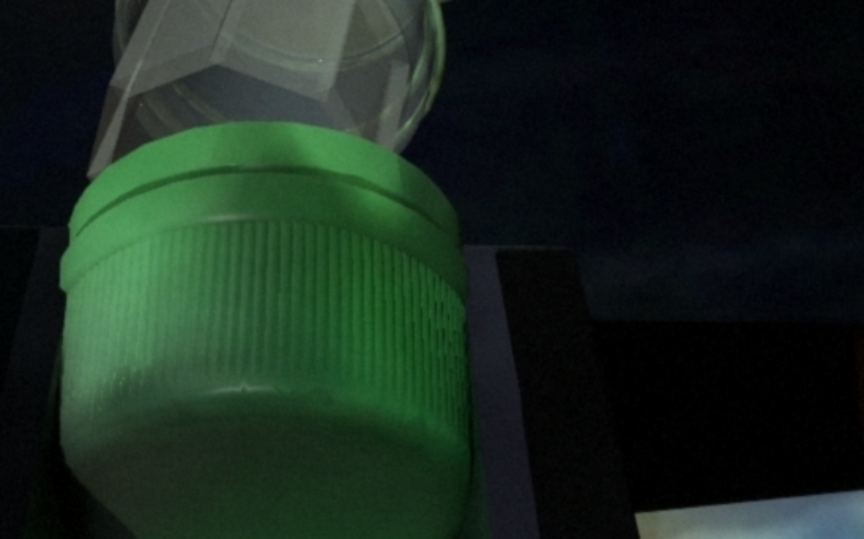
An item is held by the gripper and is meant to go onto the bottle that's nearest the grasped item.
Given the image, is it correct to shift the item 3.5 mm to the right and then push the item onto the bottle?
Not yet. That move goes the wrong way. Swing the item's back end 12° to the left and 10° toward the viewer, pivoting on its leading end. Shift the item 3.5 mm to the left. Then push it straight on.
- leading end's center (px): (267, 256)
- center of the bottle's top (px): (234, 179)
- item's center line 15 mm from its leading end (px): (263, 462)
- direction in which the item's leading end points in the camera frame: [-0.03, -0.83, 0.55]
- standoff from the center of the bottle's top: 8.2 mm
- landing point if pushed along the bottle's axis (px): (288, 180)
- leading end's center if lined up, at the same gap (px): (210, 254)
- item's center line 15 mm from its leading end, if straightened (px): (220, 425)
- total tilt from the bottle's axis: 15°
